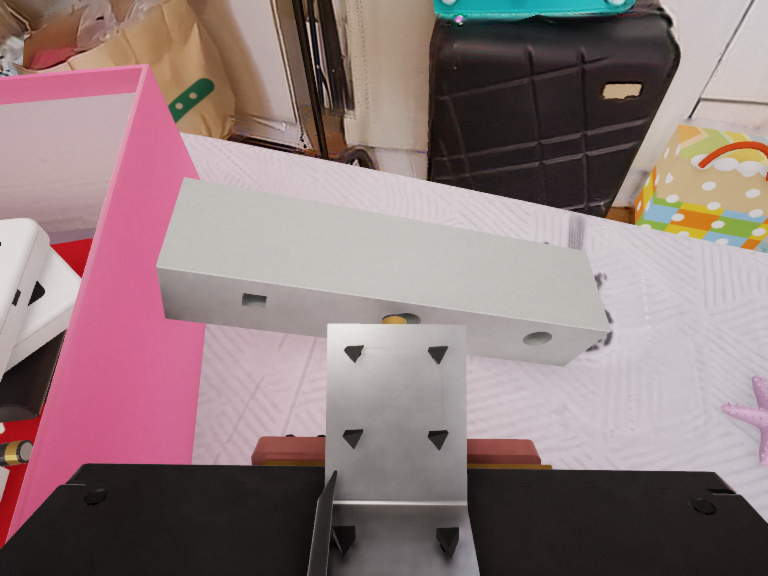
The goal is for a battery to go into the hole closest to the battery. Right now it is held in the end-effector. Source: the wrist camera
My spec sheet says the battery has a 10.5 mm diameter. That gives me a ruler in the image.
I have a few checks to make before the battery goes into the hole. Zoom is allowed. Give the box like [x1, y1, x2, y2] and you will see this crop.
[350, 250, 460, 360]
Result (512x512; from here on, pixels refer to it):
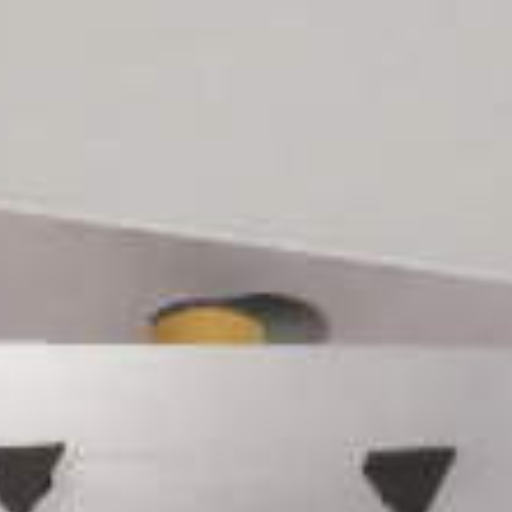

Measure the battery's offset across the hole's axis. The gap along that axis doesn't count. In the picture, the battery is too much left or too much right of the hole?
Too much left

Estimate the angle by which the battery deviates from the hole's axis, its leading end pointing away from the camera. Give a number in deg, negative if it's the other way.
-3

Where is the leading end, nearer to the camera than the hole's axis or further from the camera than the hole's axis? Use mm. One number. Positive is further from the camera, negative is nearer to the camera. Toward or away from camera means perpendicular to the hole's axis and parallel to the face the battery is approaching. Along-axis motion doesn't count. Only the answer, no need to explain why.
-9.8

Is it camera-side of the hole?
Yes.

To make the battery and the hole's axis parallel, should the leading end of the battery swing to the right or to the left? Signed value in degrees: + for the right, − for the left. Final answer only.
-1
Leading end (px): (205, 323)
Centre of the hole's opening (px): (258, 331)
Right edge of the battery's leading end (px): (262, 322)
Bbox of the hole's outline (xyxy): [187, 293, 329, 367]
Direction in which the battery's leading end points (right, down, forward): [0.00, -0.85, 0.53]
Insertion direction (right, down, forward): [-0.01, -0.82, 0.57]
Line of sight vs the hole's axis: 59°
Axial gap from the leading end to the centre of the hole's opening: 4.8 mm
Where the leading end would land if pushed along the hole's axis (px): (203, 278)
